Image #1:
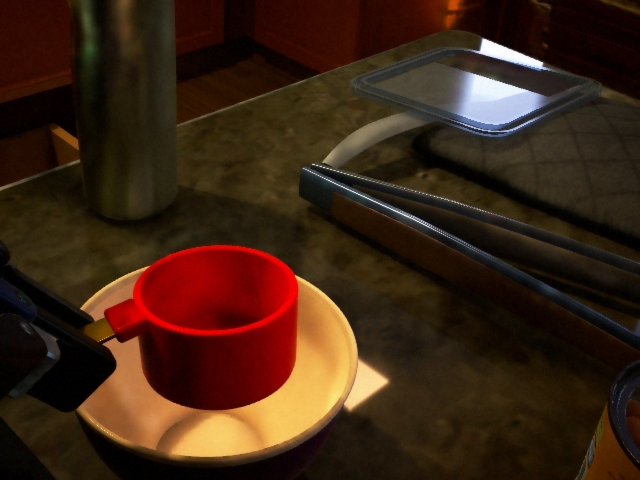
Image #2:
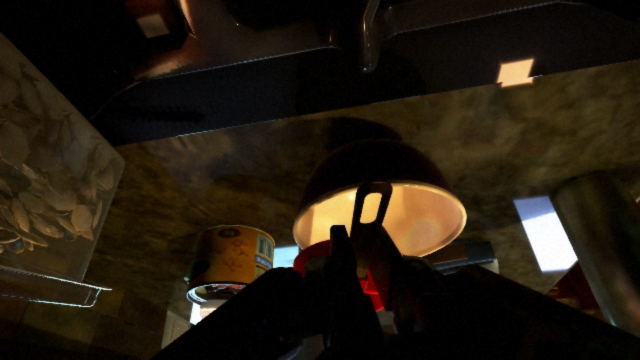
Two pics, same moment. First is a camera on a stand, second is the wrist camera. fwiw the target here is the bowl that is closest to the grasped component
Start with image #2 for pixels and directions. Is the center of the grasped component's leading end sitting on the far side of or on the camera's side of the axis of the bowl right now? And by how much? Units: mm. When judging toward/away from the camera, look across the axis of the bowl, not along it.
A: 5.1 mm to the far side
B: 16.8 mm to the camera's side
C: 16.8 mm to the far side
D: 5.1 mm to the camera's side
B
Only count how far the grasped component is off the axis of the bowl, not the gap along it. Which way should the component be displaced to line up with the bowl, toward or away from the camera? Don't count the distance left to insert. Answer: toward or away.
away
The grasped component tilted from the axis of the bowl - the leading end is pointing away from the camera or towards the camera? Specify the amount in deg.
towards, 1 degree
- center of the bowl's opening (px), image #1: (212, 344)
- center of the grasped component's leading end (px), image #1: (219, 364)
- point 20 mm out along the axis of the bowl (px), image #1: (212, 304)
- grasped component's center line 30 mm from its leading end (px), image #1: (216, 290)
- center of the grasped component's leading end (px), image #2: (335, 254)
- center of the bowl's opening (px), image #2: (377, 233)
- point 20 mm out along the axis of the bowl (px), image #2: (381, 261)
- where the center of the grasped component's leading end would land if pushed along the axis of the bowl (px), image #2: (333, 224)
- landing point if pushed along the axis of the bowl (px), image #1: (219, 406)
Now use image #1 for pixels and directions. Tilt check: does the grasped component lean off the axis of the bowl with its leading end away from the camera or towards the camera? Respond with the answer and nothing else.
towards
